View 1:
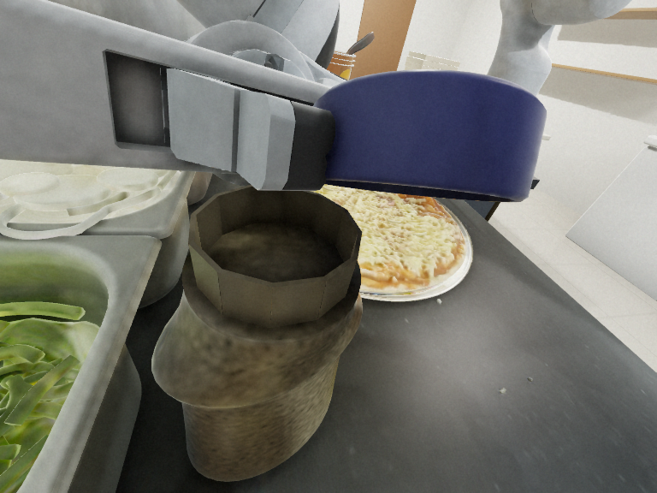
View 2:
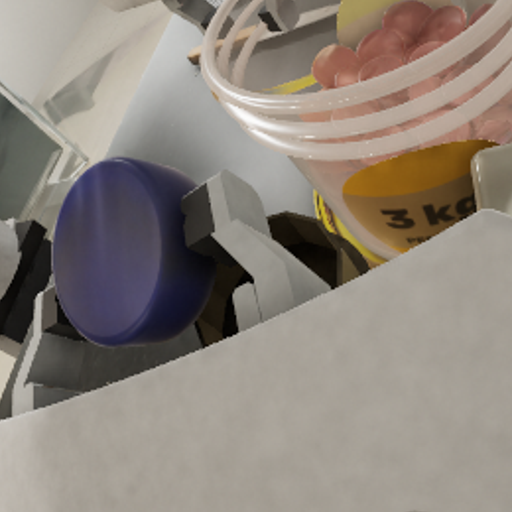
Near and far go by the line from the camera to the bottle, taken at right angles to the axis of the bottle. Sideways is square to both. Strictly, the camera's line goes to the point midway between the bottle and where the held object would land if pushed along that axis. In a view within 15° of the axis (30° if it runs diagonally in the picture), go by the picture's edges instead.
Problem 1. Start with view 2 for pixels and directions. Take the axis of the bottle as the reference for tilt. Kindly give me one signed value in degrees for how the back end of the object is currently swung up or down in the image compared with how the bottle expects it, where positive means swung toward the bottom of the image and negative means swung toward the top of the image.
+24°
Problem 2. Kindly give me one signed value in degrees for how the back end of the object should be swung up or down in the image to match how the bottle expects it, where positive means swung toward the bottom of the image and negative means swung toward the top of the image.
-24°
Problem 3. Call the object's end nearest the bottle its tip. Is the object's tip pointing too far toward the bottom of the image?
No
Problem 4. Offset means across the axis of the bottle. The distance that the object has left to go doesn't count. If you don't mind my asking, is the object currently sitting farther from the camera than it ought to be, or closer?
farther
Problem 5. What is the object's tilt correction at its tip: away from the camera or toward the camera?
The tip needs 14° toward the camera.
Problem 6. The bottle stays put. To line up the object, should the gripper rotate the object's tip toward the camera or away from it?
Rotate the tip 14° toward the camera.
